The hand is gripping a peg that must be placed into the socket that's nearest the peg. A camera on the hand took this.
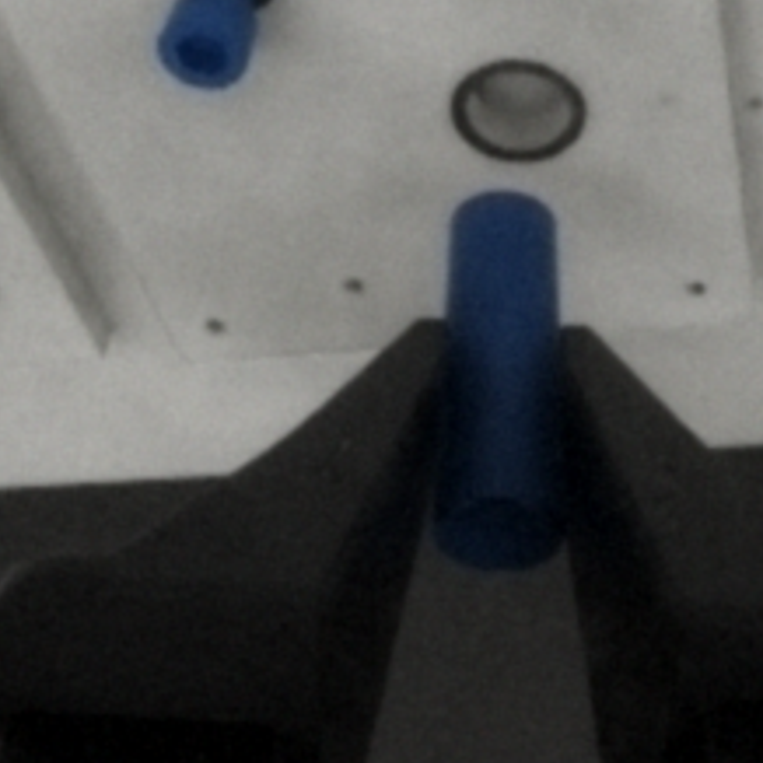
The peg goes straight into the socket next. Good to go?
Not yet. Swing the peg's tail end 3° left, pivoting on its leading end. Shift the peg 1 mm right and 3 mm towards the camera. Then slide it straight in.
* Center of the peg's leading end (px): [503, 225]
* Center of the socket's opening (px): [518, 112]
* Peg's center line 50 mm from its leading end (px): [495, 531]
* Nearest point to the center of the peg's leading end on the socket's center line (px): [508, 210]
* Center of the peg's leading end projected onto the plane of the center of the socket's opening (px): [513, 127]
